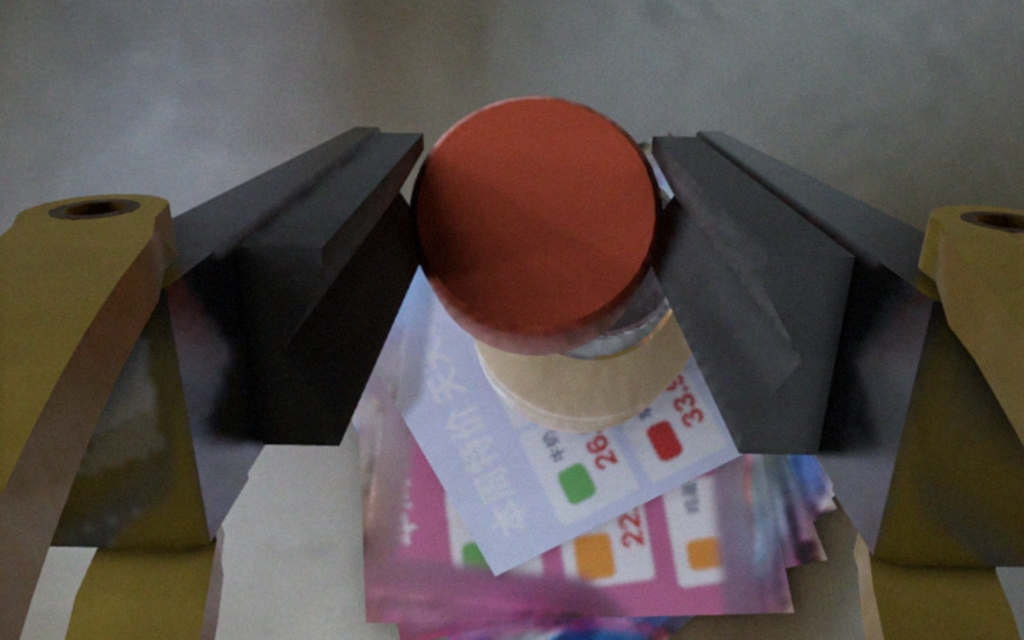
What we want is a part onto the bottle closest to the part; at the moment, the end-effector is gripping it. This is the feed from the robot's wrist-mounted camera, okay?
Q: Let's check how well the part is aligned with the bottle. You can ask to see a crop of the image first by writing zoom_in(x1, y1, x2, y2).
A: zoom_in(110, 20, 640, 550)
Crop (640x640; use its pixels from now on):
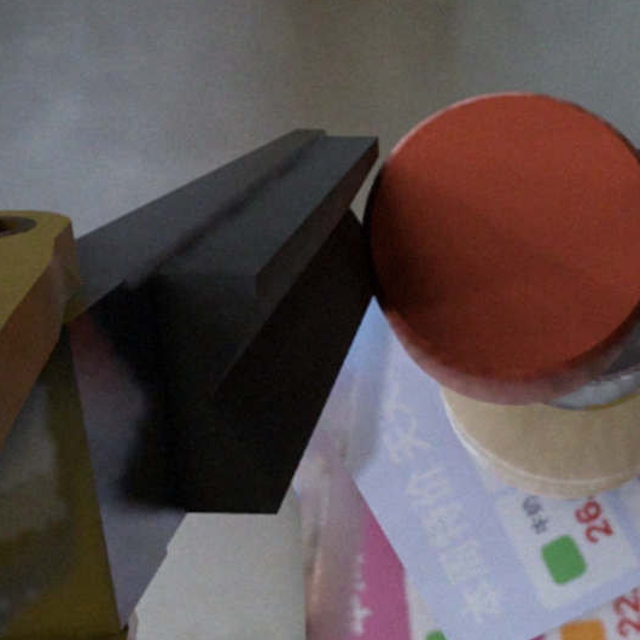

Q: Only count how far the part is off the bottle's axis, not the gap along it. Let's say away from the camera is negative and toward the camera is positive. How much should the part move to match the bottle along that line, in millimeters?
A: -3.2 mm

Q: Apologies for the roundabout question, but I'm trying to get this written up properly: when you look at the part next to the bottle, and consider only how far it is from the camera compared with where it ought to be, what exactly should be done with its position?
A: Move it farther from the camera
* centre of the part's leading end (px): [513, 274]
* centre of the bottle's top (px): [588, 278]
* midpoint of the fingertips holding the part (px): [515, 207]
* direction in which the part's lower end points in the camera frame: [0.03, 0.20, 0.98]
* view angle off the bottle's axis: 17°
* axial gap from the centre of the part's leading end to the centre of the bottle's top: 8.8 mm
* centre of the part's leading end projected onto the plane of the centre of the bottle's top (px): [514, 289]
